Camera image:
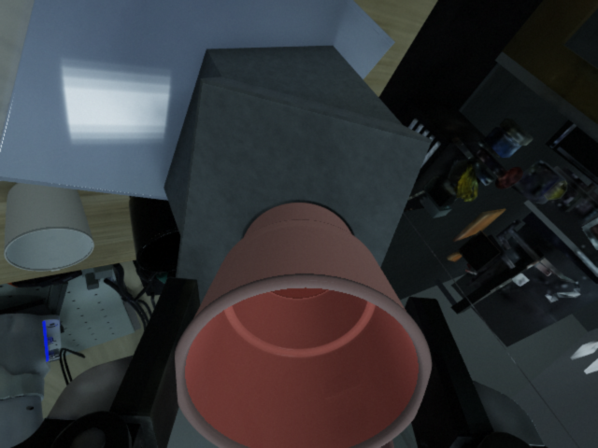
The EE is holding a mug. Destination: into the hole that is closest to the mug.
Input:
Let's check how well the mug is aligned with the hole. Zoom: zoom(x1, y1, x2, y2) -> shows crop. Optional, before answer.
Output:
zoom(140, 148, 440, 448)
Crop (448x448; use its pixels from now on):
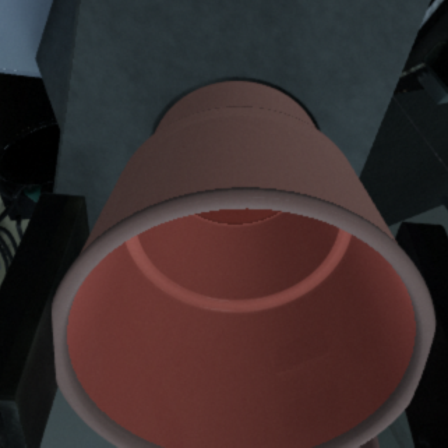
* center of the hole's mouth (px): (235, 161)
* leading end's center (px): (236, 157)
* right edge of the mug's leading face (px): (319, 156)
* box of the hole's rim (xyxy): [146, 76, 325, 234]
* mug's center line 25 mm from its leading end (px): (237, 209)
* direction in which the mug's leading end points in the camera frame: [-0.02, -0.41, 0.91]
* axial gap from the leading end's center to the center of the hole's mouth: 3 mm
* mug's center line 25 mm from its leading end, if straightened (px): (236, 209)
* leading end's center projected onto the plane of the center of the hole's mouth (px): (236, 152)

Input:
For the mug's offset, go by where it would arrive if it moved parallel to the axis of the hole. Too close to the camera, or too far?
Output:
Too close.

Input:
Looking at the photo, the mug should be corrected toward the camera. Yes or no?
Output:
No
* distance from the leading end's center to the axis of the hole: 3 mm
